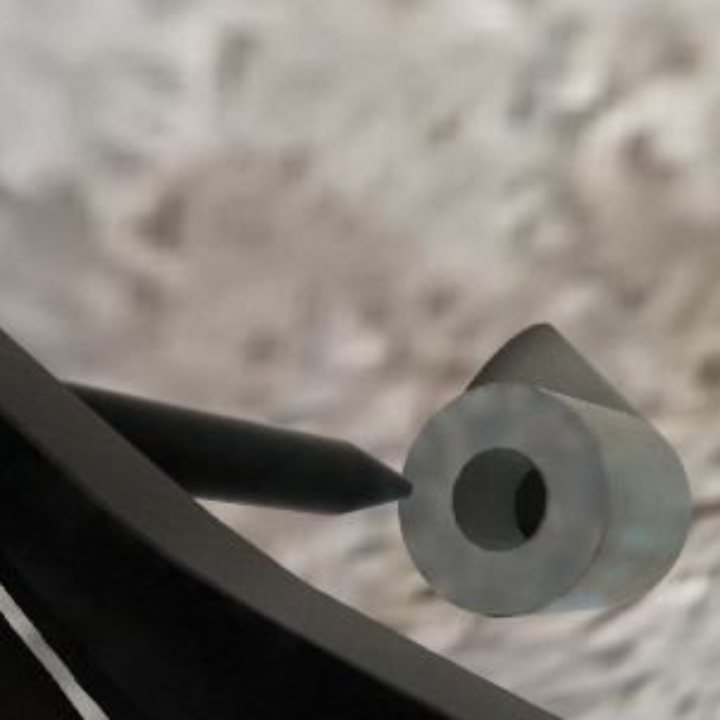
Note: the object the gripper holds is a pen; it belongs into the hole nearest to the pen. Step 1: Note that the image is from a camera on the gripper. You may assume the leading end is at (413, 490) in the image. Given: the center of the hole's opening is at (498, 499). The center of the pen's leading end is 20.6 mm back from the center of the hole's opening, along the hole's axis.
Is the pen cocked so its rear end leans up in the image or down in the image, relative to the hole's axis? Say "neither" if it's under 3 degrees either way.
neither

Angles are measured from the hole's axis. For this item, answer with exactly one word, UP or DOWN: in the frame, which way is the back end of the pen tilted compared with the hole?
UP

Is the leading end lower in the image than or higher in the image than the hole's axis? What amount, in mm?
0.1 mm higher

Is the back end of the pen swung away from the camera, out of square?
Yes

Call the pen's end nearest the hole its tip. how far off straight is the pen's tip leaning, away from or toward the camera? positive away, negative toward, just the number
-4.5°

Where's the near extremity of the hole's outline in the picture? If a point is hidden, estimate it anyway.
(547, 504)

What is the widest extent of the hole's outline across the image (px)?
106

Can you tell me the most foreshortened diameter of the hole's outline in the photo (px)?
94

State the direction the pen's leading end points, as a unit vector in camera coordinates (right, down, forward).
[0.61, 0.20, 0.76]

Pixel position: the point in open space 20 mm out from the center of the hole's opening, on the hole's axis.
(416, 490)

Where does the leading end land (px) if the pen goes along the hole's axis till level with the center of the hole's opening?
(498, 499)

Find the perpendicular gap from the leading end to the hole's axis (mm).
0.1
